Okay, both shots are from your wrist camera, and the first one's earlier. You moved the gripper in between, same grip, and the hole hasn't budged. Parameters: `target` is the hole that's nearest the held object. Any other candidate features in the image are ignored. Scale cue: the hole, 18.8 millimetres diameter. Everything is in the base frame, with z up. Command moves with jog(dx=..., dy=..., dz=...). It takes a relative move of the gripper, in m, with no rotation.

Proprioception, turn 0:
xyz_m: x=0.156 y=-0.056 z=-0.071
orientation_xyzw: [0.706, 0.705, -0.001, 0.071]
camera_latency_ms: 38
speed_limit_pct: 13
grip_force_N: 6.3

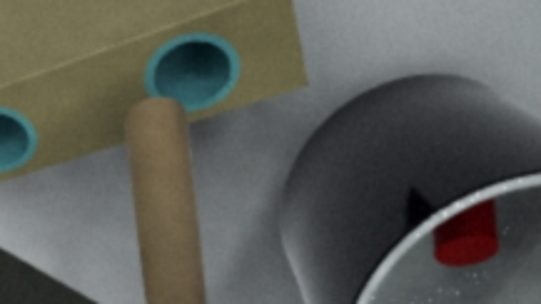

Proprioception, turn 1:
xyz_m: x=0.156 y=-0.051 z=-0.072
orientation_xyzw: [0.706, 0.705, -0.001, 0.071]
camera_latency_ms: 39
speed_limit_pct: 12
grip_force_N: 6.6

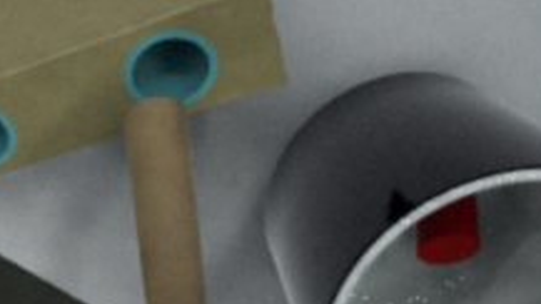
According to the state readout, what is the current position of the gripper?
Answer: x=0.156 y=-0.051 z=-0.072

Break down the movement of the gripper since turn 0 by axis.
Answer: x=0.000 y=0.005 z=-0.001
